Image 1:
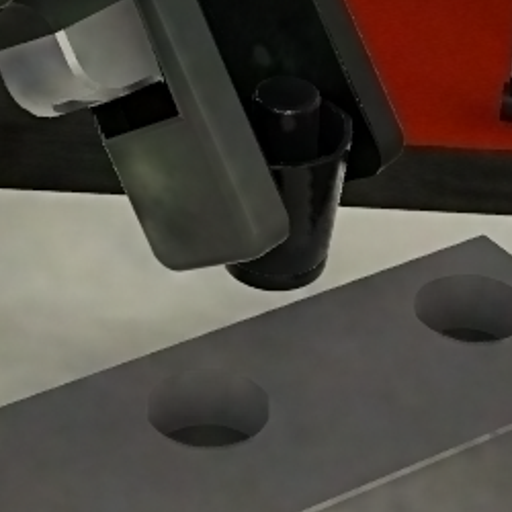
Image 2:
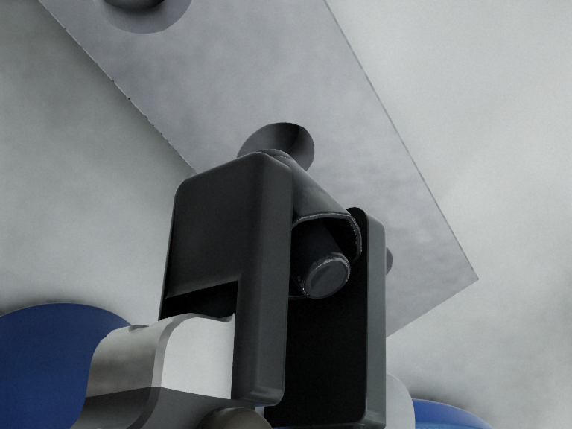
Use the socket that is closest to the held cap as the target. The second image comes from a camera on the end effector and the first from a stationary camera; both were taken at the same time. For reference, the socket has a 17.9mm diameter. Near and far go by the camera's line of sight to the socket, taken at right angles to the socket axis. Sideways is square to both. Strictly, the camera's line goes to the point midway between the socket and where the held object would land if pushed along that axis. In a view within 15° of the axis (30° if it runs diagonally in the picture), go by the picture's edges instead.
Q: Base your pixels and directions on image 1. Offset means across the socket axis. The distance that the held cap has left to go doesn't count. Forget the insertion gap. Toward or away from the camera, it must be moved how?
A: Toward the camera
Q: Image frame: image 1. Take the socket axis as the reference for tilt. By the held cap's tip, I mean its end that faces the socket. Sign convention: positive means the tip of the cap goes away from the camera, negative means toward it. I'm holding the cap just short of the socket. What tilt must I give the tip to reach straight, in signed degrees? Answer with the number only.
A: -5
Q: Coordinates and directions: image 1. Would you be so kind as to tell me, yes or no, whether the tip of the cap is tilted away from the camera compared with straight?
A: Yes
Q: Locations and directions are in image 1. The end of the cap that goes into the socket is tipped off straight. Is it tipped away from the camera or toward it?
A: away
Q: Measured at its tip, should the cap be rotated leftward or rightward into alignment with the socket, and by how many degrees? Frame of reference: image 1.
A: Rightward, 2°
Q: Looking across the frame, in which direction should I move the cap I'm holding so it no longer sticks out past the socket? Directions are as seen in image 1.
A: To the left.
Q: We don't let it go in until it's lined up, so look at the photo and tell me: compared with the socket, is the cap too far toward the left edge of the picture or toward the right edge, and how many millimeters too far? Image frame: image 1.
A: Toward the right edge, 9 mm
